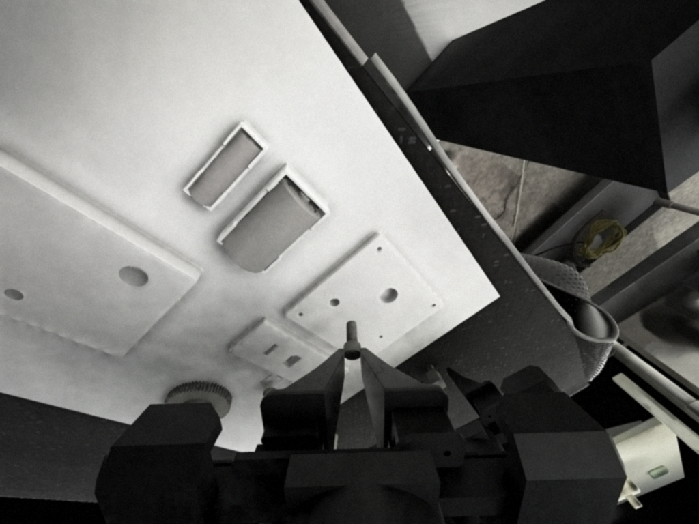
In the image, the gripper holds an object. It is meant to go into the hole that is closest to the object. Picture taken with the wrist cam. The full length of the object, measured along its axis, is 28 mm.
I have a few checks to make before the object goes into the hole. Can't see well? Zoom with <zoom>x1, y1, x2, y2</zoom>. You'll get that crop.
<zoom>290, 260, 390, 360</zoom>
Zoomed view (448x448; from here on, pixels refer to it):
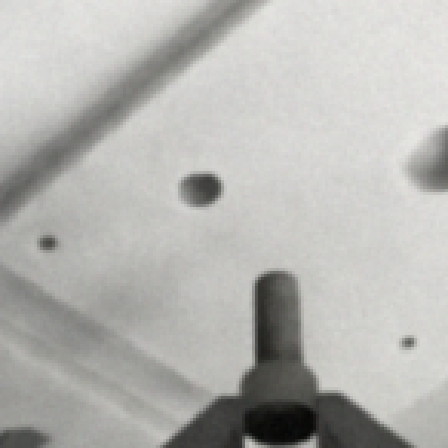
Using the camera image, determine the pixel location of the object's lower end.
[276, 286]
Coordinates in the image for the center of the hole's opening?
[199, 190]
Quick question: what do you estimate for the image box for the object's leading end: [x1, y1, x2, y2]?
[253, 270, 298, 300]
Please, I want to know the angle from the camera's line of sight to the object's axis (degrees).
49°
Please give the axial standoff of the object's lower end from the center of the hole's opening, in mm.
27 mm
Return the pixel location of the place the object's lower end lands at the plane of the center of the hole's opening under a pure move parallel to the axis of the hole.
[251, 187]
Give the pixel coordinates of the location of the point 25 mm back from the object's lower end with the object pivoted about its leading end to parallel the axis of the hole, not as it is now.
[304, 398]
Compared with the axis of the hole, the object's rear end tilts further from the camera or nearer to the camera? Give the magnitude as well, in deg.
further, 3°
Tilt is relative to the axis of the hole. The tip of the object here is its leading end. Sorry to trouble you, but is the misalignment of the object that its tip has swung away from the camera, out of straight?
No
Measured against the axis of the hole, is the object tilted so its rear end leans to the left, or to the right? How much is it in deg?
left, 9°
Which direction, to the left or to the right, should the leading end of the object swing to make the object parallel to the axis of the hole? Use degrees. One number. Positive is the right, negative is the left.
-9
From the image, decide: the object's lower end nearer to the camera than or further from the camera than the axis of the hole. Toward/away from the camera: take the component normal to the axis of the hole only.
further
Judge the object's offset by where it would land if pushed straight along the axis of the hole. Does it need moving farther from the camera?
No.
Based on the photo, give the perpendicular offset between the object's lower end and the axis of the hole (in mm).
10 mm
